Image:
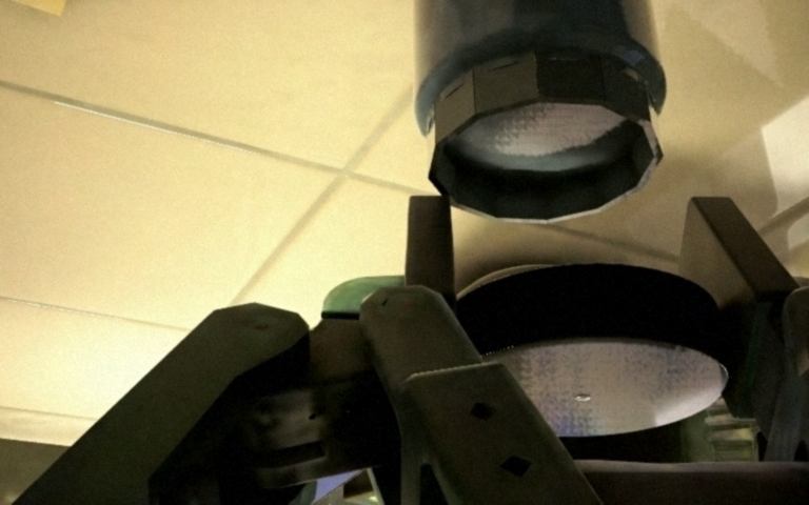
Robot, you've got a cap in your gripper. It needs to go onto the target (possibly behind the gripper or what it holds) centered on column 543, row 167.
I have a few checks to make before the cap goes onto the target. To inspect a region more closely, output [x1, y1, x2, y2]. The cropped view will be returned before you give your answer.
[339, 0, 809, 470]
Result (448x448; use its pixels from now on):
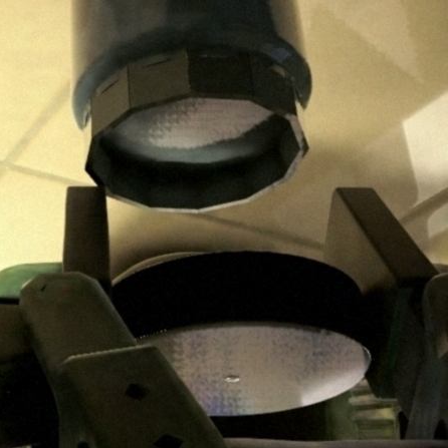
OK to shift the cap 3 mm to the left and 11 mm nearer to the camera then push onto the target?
Yes. It's already straight, so go ahead.
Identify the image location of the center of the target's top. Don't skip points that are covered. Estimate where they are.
(195, 159)
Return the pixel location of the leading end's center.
(226, 309)
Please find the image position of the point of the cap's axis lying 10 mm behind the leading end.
(231, 364)
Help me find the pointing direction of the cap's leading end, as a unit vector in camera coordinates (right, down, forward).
[0.02, -0.88, 0.47]
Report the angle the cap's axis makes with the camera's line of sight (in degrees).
66
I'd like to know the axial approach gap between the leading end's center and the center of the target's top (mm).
24
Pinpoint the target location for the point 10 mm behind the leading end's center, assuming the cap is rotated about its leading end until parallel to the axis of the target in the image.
(232, 364)
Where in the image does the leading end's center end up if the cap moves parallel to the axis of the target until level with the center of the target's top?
(214, 190)
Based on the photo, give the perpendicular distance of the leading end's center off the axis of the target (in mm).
12
